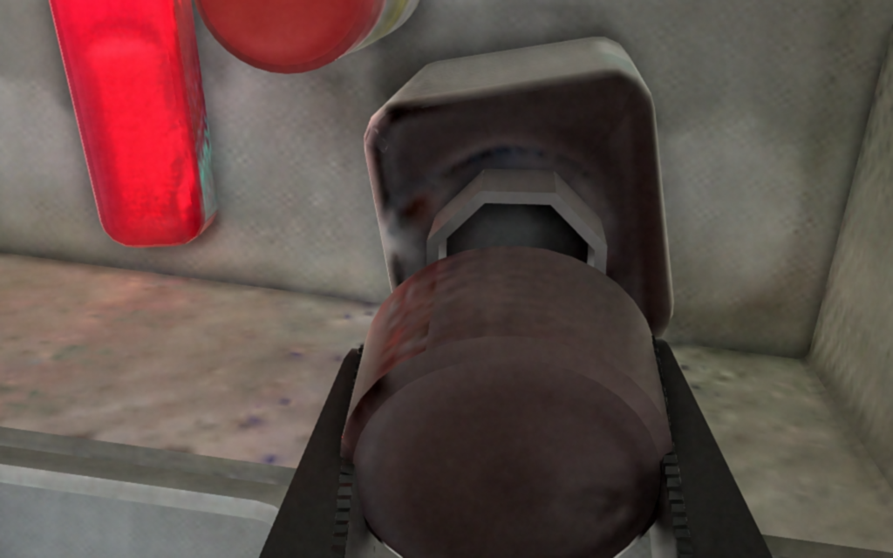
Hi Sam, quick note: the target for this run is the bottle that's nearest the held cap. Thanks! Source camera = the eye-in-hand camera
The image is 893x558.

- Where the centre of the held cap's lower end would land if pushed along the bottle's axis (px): (513, 281)
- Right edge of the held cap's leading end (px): (656, 374)
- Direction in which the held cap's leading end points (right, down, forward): [0.05, -0.53, 0.84]
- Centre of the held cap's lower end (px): (508, 368)
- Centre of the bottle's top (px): (515, 278)

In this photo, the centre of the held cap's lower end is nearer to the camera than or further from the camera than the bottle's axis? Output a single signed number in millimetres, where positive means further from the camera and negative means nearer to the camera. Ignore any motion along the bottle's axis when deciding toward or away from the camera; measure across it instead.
0

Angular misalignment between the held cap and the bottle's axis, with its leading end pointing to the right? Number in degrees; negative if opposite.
-2

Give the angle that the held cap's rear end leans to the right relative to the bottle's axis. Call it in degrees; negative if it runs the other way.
2

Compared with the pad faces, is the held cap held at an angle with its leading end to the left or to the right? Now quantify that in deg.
0°

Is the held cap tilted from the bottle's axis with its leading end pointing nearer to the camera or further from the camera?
Nearer

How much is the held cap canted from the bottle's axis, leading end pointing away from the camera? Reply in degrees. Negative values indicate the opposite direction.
-13
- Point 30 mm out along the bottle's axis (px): (509, 386)
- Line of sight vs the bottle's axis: 19°
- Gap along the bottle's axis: 25 mm
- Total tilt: 14°
